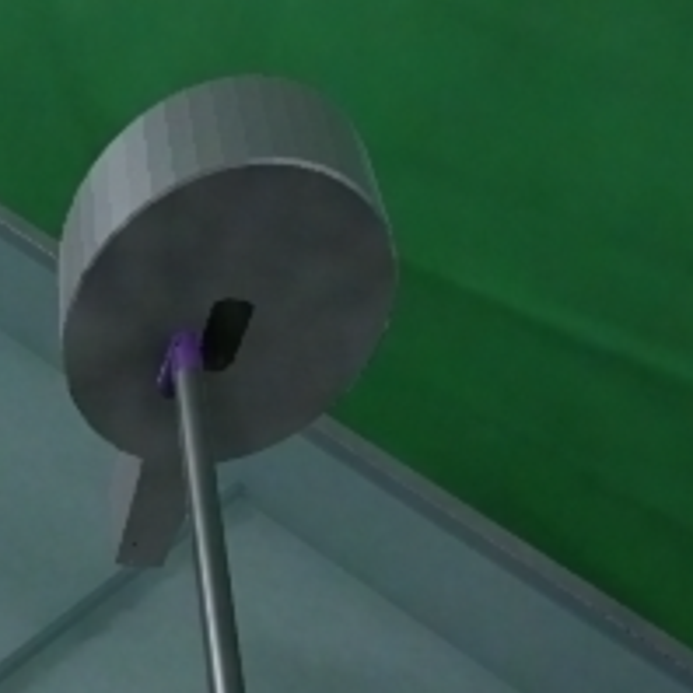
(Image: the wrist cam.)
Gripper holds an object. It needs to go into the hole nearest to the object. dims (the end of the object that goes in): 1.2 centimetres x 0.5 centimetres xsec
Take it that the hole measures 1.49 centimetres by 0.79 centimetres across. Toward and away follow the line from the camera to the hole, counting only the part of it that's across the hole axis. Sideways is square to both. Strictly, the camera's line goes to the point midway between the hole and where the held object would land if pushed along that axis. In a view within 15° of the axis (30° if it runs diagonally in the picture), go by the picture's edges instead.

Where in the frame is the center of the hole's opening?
[222, 336]
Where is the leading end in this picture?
[177, 357]
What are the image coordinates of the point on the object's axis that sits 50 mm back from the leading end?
[199, 551]
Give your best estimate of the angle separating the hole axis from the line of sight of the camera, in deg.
36.3 degrees
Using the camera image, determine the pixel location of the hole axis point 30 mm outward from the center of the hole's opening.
[239, 443]
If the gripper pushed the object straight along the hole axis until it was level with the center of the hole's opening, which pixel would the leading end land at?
[174, 337]
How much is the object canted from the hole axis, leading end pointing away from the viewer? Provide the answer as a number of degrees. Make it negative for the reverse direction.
-0.2
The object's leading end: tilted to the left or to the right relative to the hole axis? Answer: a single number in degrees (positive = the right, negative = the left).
0.4
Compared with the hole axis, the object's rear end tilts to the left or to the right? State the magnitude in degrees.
Left, 0.4 degrees
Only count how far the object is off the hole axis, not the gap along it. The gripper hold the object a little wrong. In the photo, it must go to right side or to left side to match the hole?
Right side
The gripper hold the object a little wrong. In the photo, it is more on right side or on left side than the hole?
Left side
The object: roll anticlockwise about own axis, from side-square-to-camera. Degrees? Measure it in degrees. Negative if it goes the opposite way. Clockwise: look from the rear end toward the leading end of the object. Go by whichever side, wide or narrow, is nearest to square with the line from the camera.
-25.6
